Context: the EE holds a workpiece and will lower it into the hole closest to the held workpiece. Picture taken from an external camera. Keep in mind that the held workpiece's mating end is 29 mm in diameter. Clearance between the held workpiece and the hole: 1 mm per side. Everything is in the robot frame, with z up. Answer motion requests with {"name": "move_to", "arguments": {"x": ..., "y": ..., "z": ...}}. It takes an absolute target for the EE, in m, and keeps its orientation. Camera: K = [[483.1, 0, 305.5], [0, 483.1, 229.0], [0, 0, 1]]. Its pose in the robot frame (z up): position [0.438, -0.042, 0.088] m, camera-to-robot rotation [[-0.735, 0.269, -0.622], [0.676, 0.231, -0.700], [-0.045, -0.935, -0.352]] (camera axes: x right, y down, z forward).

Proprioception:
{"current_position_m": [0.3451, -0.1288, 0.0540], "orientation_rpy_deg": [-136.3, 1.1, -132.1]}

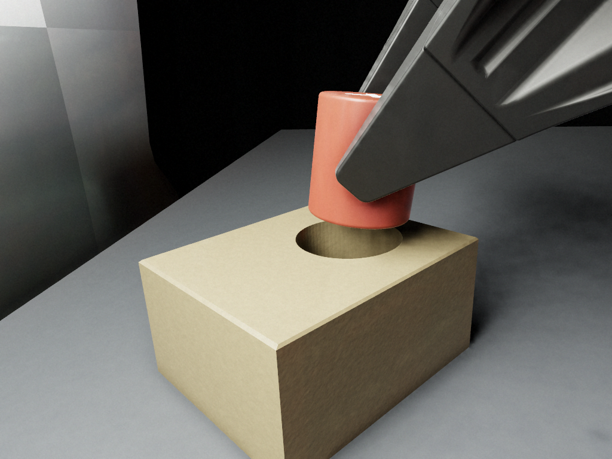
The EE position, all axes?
[0.3451, -0.1288, 0.0540]
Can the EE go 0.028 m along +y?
{"name": "move_to", "arguments": {"x": 0.3451, "y": -0.1008, "z": 0.0540}}
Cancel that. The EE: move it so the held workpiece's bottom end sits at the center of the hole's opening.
{"name": "move_to", "arguments": {"x": 0.3463, "y": -0.1315, "z": 0.0467}}
